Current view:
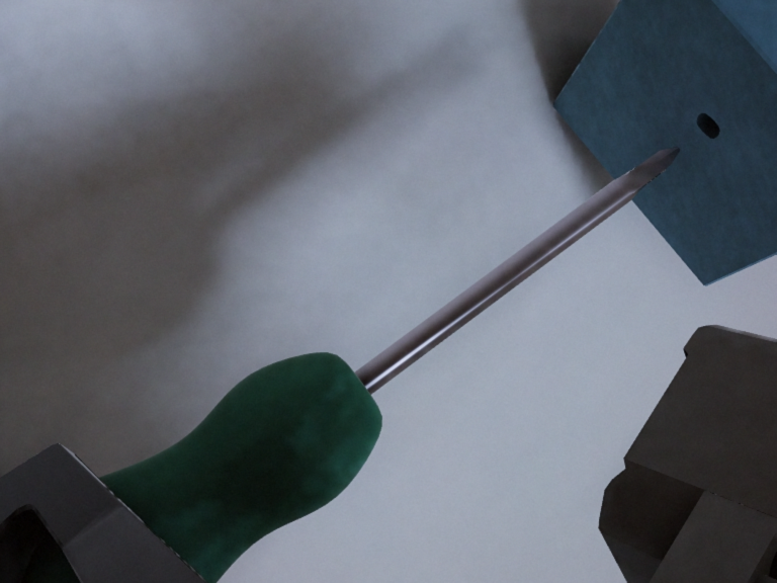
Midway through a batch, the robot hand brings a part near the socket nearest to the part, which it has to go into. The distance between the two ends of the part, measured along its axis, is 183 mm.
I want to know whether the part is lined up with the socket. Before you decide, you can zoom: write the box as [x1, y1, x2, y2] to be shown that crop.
[507, 30, 777, 300]
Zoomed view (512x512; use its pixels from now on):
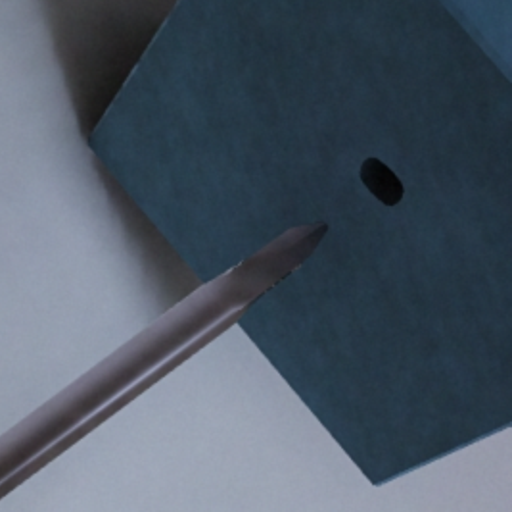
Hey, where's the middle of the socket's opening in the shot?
[381, 181]
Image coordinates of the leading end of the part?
[325, 225]
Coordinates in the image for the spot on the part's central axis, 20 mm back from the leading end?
[171, 339]
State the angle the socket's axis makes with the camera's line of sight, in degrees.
58
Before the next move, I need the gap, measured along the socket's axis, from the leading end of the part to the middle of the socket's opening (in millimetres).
10
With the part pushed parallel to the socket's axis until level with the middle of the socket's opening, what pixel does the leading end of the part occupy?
[398, 166]
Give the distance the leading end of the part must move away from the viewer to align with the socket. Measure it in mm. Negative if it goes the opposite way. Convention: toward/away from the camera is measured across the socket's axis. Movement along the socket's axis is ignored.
4
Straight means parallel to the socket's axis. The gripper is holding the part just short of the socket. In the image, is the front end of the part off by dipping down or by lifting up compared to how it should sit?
down
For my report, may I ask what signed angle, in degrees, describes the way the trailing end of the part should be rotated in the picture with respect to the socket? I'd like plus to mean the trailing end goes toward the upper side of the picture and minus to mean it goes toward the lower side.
-2°
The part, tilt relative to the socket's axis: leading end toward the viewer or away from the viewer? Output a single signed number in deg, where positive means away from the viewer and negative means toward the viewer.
-2
